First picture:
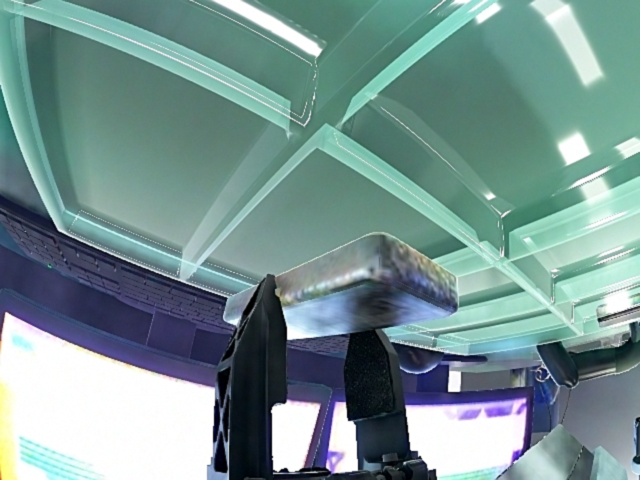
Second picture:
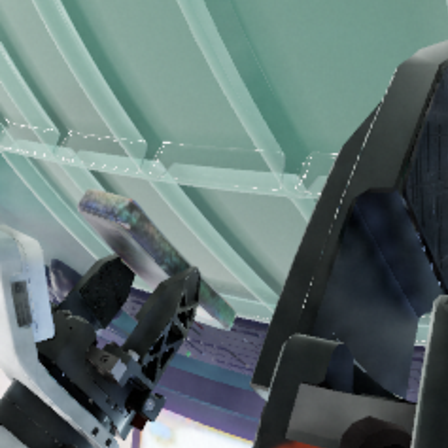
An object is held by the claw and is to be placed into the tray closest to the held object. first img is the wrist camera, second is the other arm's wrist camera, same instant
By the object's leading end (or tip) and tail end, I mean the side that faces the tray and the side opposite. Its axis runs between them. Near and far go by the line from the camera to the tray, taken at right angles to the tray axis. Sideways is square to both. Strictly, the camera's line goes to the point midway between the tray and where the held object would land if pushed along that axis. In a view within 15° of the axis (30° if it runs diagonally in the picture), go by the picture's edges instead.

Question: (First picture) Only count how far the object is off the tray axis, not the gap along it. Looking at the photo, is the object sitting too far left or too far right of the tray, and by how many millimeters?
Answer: Too far right, 9.5 mm
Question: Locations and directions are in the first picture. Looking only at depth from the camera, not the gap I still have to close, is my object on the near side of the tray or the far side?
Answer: It's on the near side.
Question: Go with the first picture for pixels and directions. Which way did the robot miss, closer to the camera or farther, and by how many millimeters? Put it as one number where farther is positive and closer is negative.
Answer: -6.4 mm
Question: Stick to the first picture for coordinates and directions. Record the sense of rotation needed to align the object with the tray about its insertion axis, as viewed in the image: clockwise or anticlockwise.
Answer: anticlockwise
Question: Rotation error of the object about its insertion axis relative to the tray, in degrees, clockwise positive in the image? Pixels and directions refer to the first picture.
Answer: +2
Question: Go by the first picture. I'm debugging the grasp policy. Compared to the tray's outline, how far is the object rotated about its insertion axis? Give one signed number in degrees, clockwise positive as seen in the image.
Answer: 2°
